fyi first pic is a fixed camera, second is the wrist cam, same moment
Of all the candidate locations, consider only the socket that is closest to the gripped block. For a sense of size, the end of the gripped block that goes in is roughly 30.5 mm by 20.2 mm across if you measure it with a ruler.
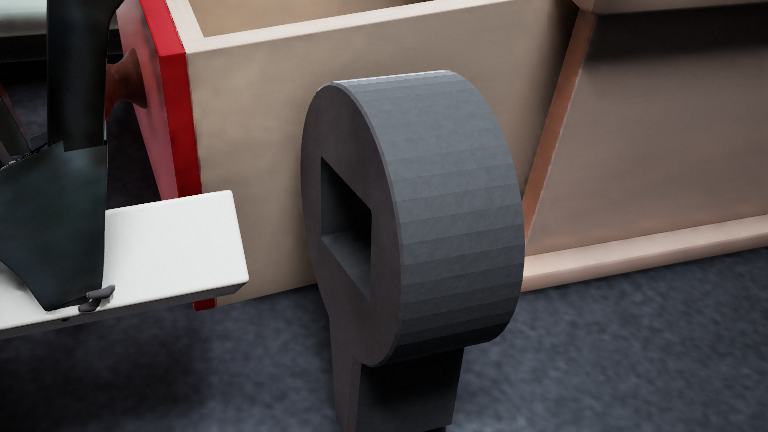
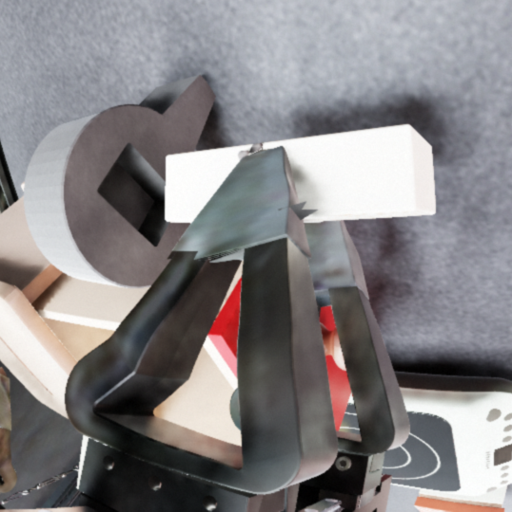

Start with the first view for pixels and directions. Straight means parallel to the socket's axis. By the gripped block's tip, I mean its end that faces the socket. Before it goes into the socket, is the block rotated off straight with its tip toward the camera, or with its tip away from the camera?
It's rotated with its tip toward the camera.
